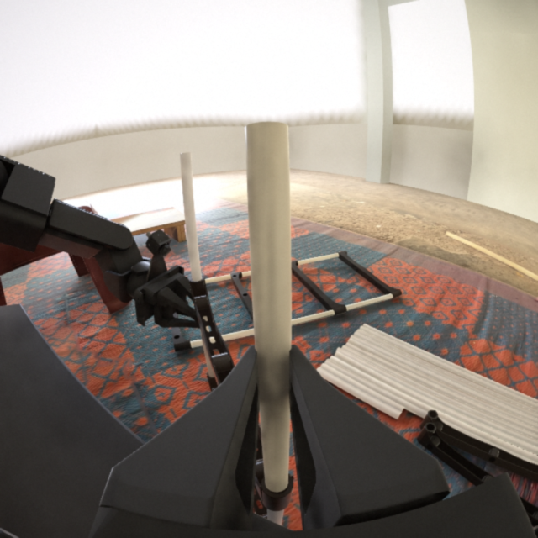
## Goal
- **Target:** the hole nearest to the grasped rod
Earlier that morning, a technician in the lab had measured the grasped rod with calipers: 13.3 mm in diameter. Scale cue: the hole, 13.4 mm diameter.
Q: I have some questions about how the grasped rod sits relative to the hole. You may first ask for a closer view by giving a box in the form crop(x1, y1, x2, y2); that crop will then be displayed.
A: crop(230, 438, 330, 538)
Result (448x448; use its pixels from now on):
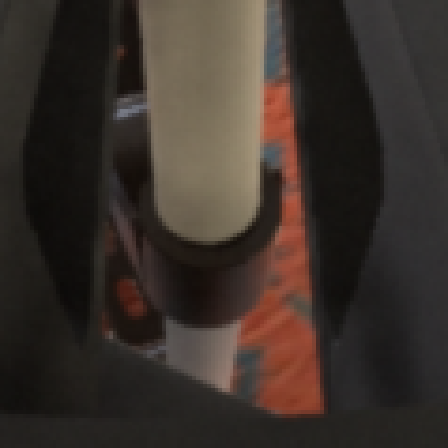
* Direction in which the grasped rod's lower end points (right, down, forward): [0.03, 0.96, 0.28]
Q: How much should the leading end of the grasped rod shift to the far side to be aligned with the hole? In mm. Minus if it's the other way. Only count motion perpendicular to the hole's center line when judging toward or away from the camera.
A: -0.1
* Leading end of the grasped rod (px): [207, 201]
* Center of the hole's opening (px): [210, 206]
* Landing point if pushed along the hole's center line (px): [207, 205]
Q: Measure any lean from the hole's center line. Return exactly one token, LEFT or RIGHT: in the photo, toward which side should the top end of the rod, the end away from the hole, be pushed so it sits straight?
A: RIGHT
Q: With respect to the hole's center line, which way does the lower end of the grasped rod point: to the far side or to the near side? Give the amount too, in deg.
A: Near side, 9 degrees
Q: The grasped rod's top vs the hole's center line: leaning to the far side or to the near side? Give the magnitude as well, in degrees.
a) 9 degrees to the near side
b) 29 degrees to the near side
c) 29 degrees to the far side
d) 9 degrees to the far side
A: d
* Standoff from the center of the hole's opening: 1.7 mm
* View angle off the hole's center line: 20 degrees
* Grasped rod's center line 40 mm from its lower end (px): [203, 35]
